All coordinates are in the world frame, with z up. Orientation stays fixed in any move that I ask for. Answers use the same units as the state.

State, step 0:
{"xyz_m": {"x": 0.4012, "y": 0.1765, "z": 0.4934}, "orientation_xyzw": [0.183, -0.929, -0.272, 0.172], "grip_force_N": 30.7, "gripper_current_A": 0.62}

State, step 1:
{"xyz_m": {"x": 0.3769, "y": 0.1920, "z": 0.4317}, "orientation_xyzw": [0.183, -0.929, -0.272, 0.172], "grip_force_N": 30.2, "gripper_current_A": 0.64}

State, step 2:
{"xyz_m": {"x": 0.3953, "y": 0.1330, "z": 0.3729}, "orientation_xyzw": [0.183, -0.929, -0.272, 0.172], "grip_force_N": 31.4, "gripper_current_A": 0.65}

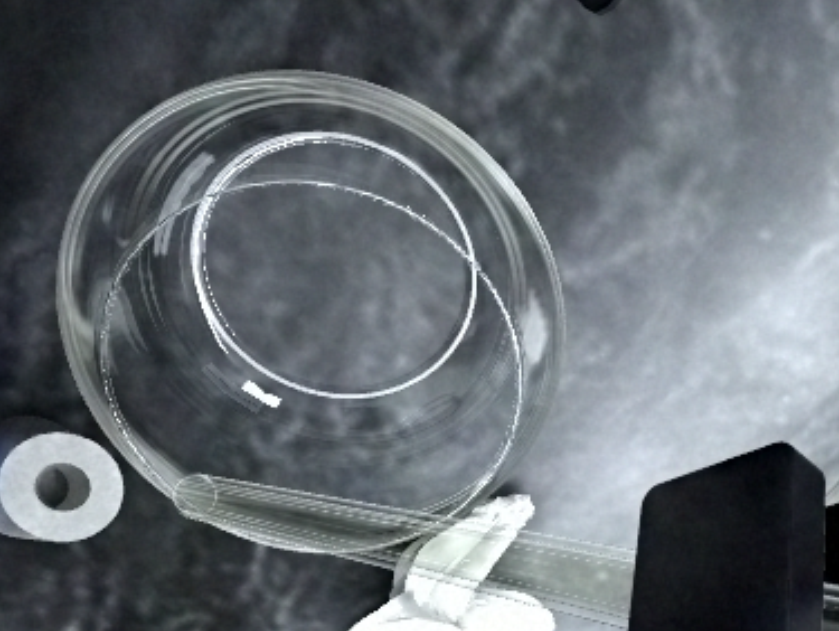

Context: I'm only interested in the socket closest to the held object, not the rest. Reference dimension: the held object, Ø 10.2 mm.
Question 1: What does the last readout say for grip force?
31.4 N

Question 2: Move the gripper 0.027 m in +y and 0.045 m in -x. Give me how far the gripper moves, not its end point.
{"x": -0.0450, "y": 0.0270, "z": 0.0000}

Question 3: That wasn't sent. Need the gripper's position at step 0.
{"x": 0.4012, "y": 0.1765, "z": 0.4934}
